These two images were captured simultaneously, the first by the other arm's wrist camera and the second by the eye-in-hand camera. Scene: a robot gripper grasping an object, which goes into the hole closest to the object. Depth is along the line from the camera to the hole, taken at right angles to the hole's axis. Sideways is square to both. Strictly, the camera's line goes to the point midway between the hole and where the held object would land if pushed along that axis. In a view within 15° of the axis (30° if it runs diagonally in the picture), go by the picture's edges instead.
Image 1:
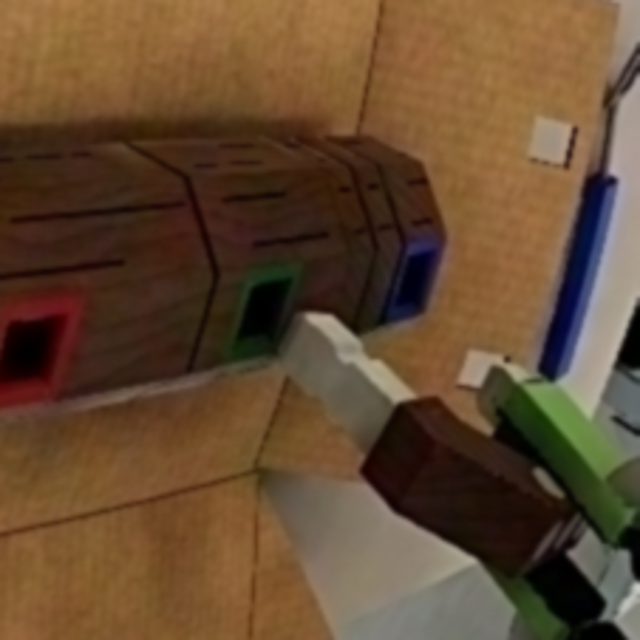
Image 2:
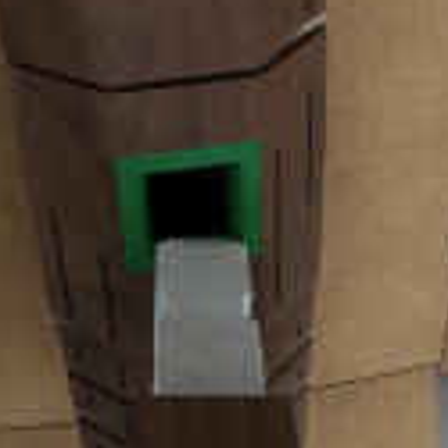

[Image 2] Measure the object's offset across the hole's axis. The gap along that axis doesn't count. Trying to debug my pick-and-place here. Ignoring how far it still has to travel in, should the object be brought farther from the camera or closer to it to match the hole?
Closer
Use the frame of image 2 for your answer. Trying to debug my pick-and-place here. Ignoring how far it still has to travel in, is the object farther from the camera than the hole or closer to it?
Farther
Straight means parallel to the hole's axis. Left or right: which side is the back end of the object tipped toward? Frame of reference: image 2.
Left
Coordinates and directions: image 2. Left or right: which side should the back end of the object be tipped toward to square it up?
Right
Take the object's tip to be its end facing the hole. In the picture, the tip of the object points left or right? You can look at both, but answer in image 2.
right
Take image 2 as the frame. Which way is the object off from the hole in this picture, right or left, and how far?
Left, 1 mm
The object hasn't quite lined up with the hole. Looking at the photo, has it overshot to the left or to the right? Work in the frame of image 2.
It has overshot to the left.
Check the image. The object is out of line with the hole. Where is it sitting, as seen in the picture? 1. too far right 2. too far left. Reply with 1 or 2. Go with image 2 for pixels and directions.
2
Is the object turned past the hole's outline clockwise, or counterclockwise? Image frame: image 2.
clockwise
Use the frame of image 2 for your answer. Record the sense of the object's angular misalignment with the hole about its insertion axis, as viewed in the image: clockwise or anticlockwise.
clockwise
